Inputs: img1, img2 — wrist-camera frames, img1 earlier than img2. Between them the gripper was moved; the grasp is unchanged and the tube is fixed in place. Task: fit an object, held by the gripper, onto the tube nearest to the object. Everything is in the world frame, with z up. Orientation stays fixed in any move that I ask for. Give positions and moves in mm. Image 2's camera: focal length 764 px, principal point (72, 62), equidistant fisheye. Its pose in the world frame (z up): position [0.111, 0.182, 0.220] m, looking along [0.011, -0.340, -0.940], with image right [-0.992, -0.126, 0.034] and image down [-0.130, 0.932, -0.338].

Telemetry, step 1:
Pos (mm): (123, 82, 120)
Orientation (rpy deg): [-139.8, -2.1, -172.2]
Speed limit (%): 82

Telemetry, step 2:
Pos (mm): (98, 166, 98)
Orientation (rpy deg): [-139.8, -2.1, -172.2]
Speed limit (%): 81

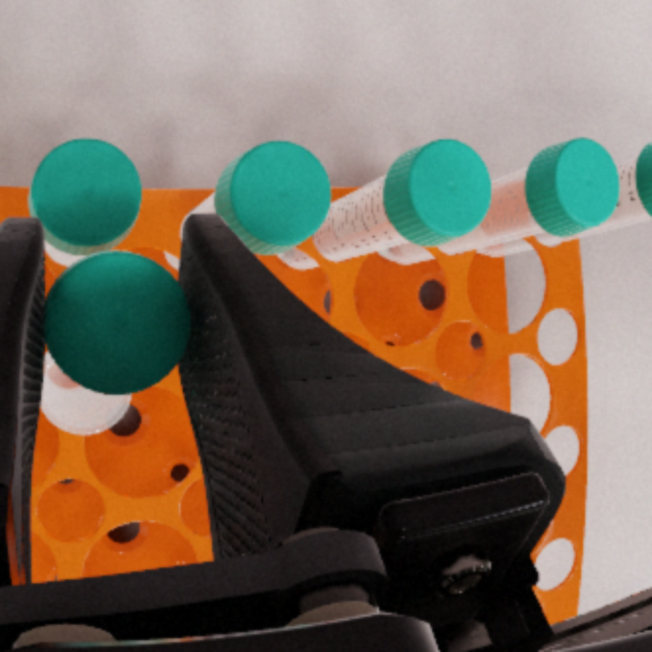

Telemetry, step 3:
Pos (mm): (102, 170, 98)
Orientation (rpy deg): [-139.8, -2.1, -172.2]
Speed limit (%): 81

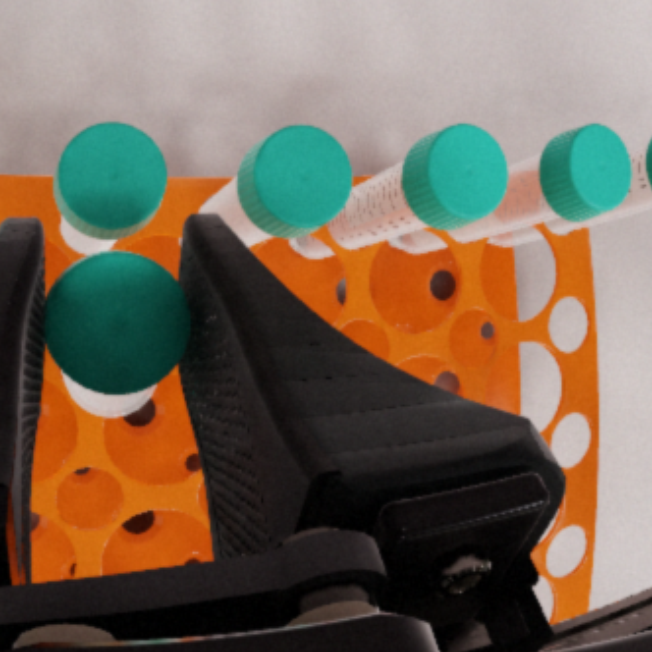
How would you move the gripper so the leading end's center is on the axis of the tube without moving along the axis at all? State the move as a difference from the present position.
(-2, 9, 0)
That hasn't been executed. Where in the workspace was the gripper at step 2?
(98, 166, 98)
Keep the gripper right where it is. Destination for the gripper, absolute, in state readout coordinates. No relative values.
(102, 170, 98)
